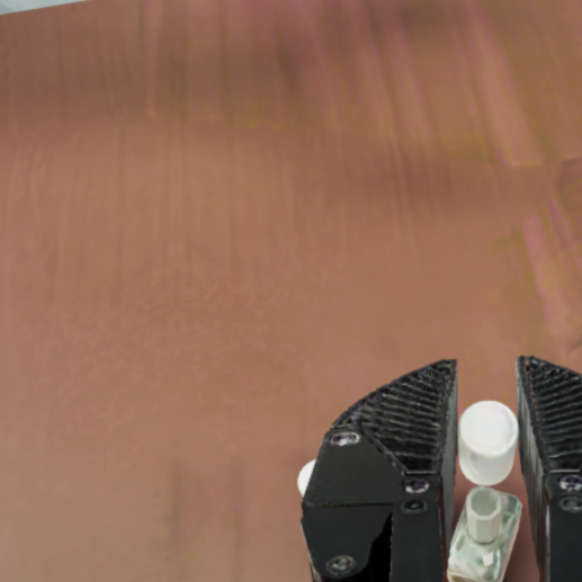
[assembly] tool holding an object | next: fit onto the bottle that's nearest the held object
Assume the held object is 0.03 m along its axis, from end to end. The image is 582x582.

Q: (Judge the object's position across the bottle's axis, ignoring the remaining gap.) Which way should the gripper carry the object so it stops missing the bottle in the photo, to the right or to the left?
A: It should carry it to the left.

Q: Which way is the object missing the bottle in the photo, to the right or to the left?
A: It's missing it to the right.

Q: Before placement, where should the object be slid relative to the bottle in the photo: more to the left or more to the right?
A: It should be slid more to the left.

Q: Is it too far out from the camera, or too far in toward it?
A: Too far out from the camera, 6 mm.

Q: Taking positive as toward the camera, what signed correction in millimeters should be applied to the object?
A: +6 mm

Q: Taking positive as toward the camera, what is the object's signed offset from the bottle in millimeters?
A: -6 mm

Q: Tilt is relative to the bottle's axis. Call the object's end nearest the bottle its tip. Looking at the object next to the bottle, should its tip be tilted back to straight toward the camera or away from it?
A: Its tip should be tilted back toward the camera.

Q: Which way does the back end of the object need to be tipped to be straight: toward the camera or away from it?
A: The back end needs to be tipped away from the camera.
